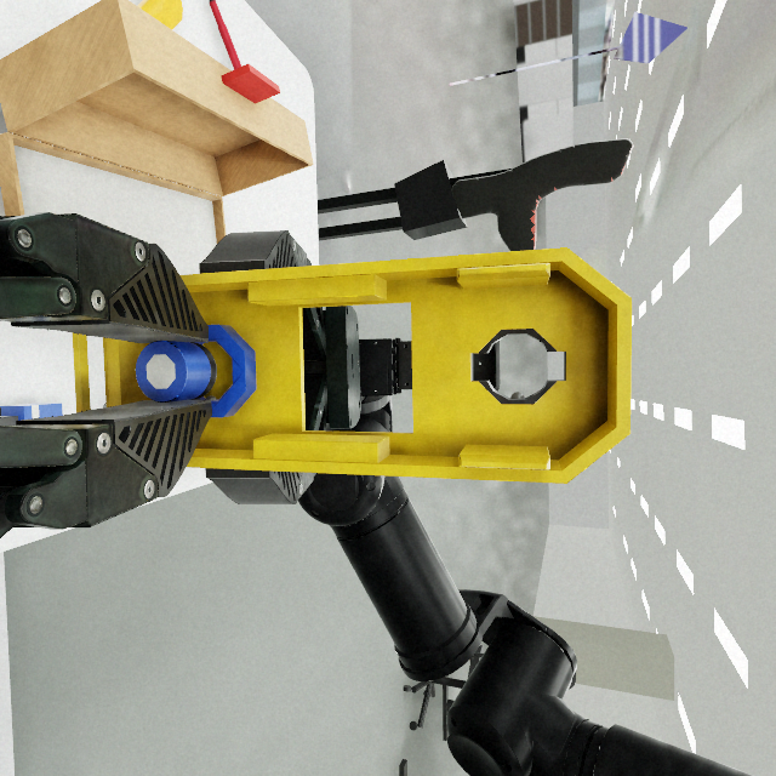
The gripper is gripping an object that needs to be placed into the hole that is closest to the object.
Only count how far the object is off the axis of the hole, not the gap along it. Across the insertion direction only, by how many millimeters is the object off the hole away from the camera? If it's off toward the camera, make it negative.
+3 mm
